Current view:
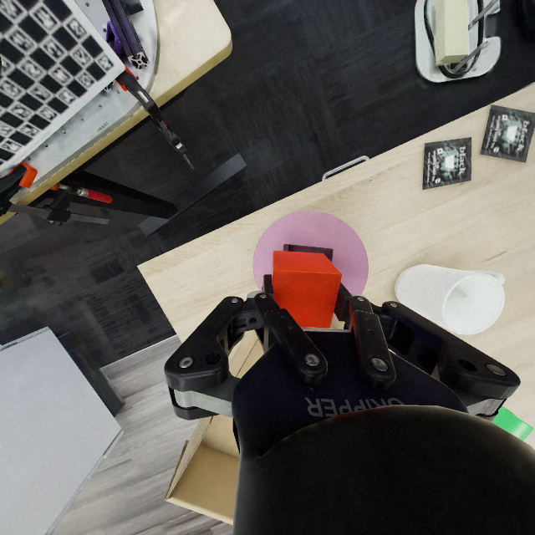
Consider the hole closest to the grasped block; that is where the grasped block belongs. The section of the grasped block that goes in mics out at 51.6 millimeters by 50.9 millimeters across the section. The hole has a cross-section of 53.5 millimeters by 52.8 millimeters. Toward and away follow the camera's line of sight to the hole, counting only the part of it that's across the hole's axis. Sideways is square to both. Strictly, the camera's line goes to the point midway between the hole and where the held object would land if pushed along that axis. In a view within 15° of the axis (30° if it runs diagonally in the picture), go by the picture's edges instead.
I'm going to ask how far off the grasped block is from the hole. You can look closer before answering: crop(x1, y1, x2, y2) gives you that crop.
crop(230, 210, 360, 340)
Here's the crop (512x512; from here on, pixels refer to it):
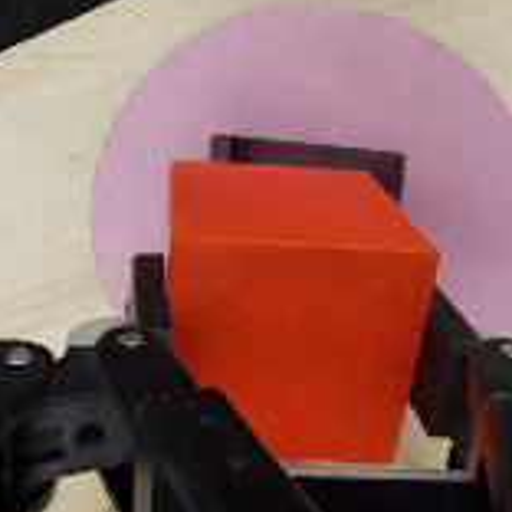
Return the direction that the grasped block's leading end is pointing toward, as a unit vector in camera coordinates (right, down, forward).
[0.03, -0.37, 0.93]
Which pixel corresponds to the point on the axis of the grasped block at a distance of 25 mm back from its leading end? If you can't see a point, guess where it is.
(270, 298)
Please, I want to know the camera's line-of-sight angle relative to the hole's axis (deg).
15.9°
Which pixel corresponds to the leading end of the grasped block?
(258, 254)
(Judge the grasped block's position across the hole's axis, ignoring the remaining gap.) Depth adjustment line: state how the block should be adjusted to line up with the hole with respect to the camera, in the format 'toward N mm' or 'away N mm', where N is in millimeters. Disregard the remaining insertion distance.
toward 6 mm
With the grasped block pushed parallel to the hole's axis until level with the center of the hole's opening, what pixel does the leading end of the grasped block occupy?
(267, 241)
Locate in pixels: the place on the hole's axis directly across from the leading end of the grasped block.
(287, 249)
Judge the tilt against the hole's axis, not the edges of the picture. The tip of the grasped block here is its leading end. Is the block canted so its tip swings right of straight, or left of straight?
Left
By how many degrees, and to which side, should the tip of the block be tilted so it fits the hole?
18.5° to the right
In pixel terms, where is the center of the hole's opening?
(294, 235)
